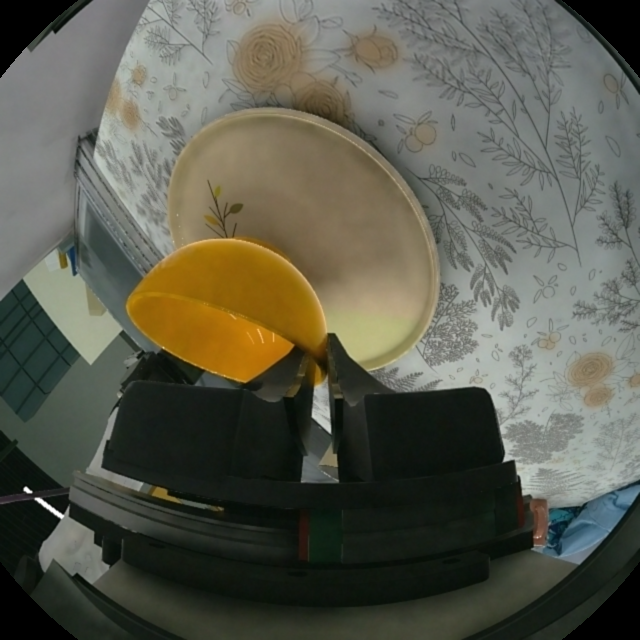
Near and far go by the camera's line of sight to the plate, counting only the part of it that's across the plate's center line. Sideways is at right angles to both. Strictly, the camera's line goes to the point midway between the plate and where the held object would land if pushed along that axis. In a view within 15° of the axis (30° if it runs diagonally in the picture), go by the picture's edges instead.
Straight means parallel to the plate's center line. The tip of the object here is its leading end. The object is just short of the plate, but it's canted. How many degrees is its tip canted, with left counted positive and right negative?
+19°
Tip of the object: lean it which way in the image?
Right
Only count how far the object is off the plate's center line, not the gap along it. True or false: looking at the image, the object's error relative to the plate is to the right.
False
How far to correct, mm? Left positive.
-12 mm
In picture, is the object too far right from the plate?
No
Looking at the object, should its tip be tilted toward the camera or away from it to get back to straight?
away
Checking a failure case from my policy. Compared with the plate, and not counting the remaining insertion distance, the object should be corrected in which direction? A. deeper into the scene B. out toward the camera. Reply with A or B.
A
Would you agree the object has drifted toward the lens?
Yes
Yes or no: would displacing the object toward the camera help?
No
